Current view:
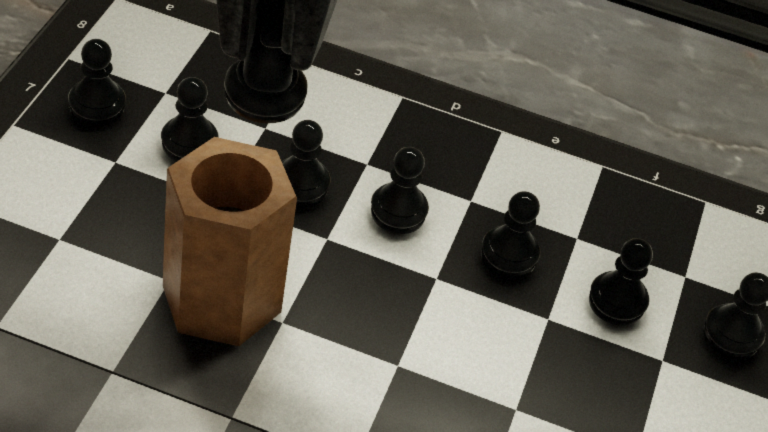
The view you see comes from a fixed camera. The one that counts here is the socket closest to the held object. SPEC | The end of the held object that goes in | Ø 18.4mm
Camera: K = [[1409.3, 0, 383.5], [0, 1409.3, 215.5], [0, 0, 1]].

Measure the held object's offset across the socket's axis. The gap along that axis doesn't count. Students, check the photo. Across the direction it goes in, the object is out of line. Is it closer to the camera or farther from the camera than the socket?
Farther
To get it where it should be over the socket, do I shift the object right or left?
left
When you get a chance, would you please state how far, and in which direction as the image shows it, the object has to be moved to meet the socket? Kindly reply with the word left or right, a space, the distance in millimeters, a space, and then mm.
left 5.6 mm
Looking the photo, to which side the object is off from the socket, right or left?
Right
